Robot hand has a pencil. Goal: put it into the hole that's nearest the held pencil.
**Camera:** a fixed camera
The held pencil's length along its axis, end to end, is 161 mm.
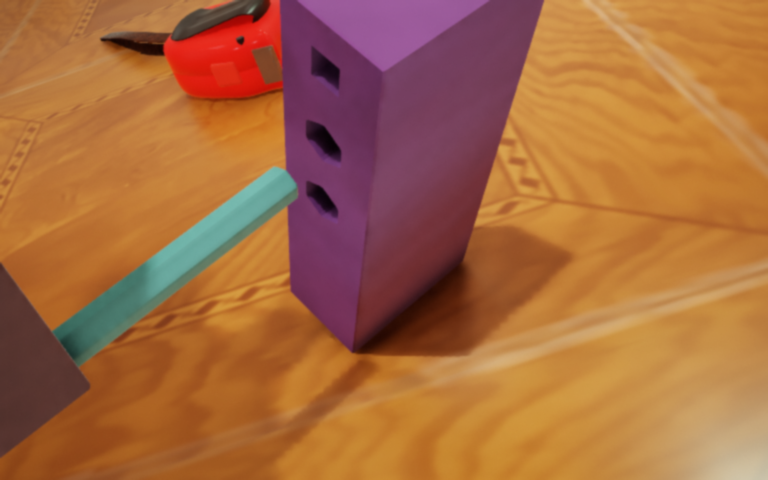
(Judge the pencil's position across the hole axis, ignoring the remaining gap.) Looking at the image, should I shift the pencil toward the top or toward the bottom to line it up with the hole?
Shift it toward the top of the image.
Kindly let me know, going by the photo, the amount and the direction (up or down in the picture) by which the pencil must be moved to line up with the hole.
Up, 2 mm
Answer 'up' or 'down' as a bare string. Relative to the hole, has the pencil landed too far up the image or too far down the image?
down
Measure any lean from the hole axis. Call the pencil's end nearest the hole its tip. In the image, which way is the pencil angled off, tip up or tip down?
Tip up
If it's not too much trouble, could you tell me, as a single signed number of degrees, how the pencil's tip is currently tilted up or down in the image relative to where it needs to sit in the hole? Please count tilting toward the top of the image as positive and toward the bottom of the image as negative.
+2°
